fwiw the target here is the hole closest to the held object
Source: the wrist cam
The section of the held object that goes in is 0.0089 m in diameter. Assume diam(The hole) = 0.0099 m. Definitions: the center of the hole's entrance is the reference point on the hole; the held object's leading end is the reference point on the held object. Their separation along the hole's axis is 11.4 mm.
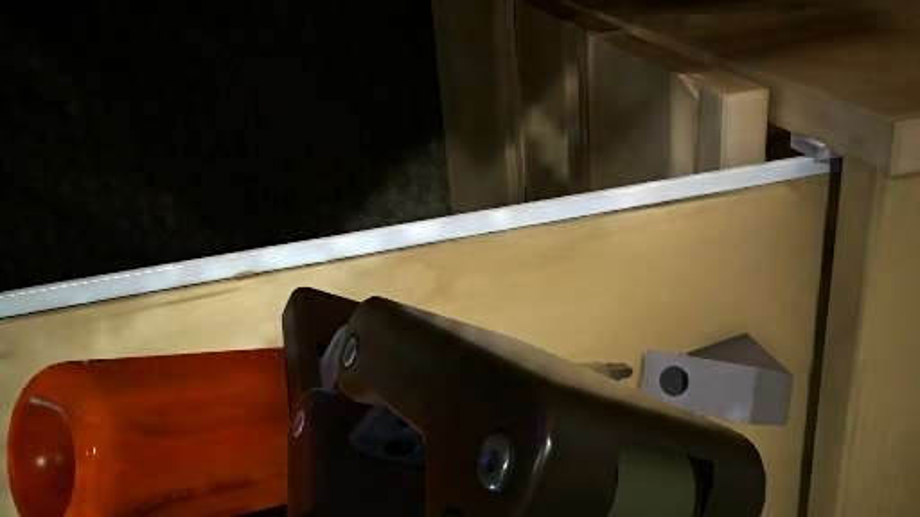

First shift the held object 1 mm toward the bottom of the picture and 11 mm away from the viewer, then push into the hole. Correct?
Not yet. That move goes the wrong way. Tilt the held object's tail end 8° toward the top of the picture and 4° toward the viewer, pivoting on its leading end. Move the held object 1 mm toward the bottom of the picture and 11 mm toward the viewer. Then push it straight in.
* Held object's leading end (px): (630, 370)
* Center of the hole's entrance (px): (673, 381)
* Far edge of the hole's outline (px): (659, 378)
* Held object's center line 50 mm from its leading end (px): (547, 383)
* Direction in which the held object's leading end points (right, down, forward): [0.62, 0.03, 0.78]
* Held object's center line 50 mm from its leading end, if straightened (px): (559, 358)
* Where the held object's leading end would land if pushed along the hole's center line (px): (644, 372)
